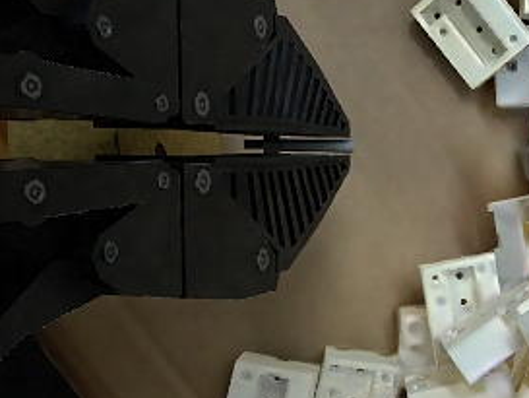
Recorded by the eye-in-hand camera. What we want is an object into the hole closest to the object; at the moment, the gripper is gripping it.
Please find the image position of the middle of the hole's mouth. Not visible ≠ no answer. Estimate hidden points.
[162, 158]

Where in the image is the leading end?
[244, 144]

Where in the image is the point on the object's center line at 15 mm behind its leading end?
[303, 145]

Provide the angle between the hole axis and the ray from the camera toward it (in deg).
72

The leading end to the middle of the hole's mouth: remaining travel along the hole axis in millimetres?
22.0 mm

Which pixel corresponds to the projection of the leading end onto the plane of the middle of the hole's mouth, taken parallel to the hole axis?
[157, 157]

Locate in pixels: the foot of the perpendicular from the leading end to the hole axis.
[247, 145]

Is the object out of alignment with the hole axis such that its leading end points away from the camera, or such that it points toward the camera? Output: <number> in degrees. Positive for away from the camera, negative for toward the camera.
-7

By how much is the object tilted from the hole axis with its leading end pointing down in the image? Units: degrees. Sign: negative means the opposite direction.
-11

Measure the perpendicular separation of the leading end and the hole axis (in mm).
3.6
